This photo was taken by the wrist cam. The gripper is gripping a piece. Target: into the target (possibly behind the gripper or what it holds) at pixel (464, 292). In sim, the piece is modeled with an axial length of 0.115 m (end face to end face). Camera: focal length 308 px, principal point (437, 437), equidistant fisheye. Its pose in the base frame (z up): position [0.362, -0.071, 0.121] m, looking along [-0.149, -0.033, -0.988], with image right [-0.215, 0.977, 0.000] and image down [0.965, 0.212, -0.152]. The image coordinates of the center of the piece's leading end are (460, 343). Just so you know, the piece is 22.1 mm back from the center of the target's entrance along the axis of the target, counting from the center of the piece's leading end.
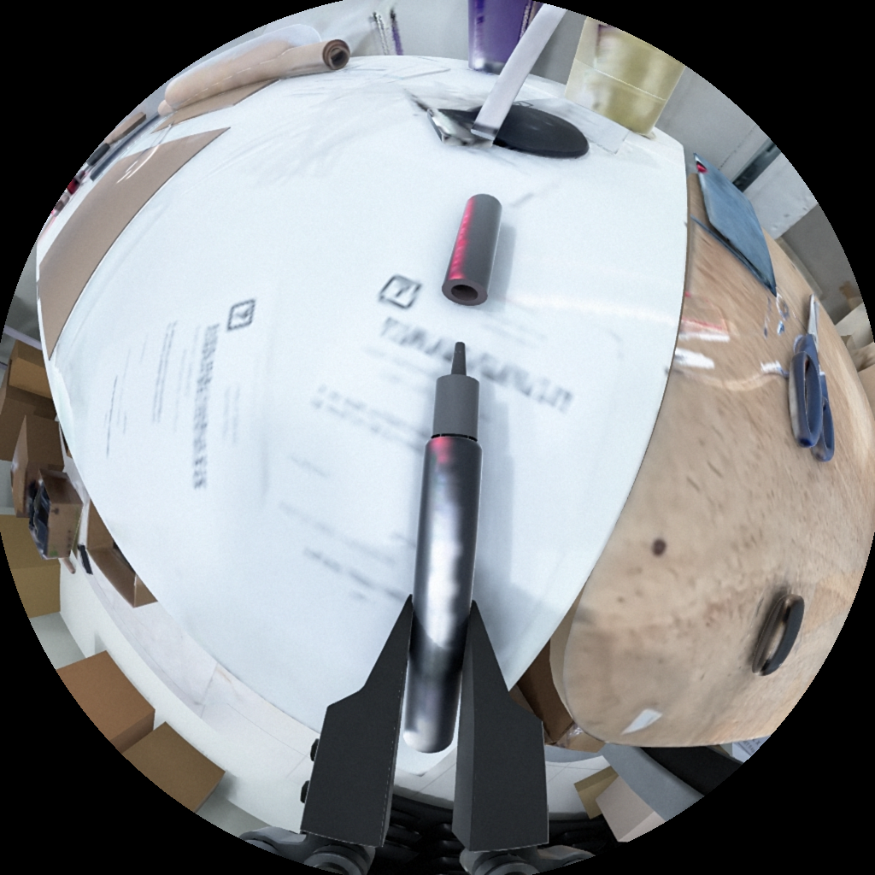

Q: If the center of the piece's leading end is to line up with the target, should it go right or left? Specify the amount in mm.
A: 2.1 mm left
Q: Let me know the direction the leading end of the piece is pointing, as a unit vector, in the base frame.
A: [-0.99, -0.14, -0.08]
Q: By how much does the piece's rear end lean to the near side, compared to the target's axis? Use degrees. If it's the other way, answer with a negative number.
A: 6
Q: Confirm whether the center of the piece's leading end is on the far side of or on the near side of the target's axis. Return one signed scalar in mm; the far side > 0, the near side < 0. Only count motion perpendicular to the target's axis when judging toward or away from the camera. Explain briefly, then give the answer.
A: Leading end at (460, 343), target at (464, 292)
Gap along the axis ≈ 22.1 mm
Pushed straight in, it lands at (473, 282)
Its miss has a component of 12.2 px to the near side
Scale that way ≈ 1.79 px/mm
Offset = 12.2 / 1.79 = 6.8 mm
=> -6.8
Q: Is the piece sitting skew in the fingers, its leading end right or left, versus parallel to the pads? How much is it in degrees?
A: 1° left
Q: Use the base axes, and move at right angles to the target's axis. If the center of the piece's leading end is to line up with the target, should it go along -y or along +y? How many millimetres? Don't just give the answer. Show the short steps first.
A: Move right ≈ -2.1 mm, along [0.00, 1.00, -0.04]
Move to the far side ≈ 6.8 mm, along [-0.02, -0.04, -1.00]
y: -2.1 × 1.0 + 6.8 × -0.04 = -2.4 mm
=> 2.4 mm -y
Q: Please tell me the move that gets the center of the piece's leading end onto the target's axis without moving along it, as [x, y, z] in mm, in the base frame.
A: [-0.1, -2.4, -6.7]
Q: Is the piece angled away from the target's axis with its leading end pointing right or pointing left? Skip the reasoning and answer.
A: left
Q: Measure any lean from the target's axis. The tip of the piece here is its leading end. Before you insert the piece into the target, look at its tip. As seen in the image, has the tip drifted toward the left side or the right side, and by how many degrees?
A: The left side, 8 degrees
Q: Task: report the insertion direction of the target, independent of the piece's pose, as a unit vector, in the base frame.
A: [-1.00, 0.00, 0.02]
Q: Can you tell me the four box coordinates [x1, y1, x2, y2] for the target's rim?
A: [450, 284, 478, 300]
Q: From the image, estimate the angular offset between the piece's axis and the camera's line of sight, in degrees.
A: 59
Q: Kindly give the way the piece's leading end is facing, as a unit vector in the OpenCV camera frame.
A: [0.08, -0.97, 0.23]
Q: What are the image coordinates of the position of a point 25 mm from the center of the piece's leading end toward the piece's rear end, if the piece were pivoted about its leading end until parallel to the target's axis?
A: (441, 429)
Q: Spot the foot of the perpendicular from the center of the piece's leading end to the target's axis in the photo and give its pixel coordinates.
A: (451, 351)
